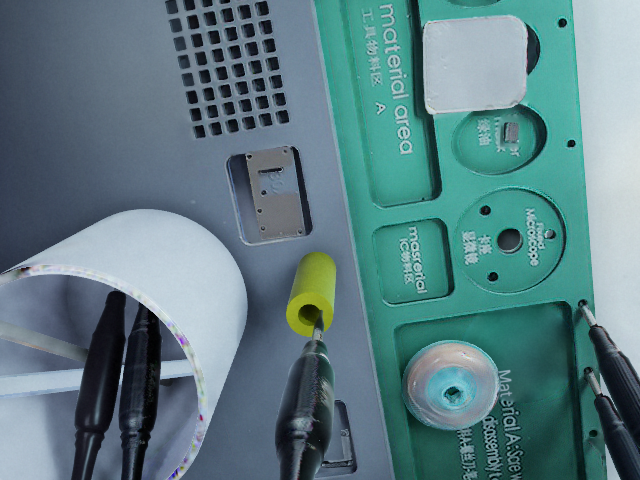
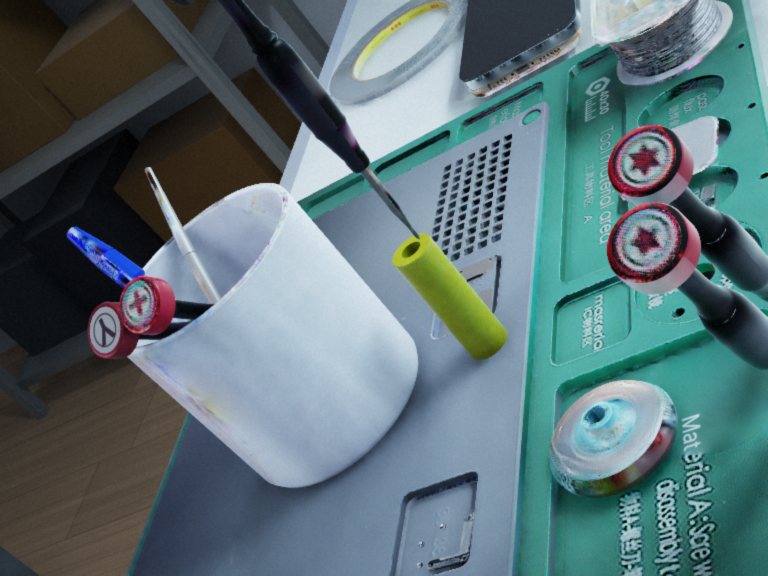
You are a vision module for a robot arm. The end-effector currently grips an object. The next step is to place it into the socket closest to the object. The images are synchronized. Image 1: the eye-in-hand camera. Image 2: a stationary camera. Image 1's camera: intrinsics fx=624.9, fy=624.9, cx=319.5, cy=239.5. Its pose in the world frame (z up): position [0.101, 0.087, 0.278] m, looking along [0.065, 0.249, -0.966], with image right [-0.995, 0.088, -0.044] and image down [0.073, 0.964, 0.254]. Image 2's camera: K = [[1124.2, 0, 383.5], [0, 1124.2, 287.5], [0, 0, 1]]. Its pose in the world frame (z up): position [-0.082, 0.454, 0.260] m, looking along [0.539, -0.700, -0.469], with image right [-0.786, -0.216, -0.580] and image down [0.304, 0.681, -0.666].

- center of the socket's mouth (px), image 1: (309, 315)
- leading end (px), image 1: (321, 310)
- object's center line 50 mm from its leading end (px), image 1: (312, 372)
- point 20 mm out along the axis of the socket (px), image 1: (305, 338)
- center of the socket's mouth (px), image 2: (410, 249)
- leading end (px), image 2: (419, 239)
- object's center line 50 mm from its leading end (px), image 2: (335, 132)
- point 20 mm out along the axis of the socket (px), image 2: (377, 210)
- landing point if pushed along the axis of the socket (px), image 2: (421, 242)
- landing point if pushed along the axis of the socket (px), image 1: (321, 308)
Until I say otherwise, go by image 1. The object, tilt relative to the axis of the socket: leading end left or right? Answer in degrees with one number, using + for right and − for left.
1
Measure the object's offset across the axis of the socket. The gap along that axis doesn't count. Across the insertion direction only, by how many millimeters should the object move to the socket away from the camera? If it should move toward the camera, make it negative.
+3 mm
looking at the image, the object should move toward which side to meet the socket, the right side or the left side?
the left side
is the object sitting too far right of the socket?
yes
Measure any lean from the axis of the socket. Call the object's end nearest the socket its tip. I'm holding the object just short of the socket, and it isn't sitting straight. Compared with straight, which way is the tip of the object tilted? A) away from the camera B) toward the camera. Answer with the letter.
A
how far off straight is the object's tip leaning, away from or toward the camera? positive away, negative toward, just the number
+2°
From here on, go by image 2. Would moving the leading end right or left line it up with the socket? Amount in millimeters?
left, 5 mm
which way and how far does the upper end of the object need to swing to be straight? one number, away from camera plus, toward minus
-2°
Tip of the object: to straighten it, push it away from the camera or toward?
Away
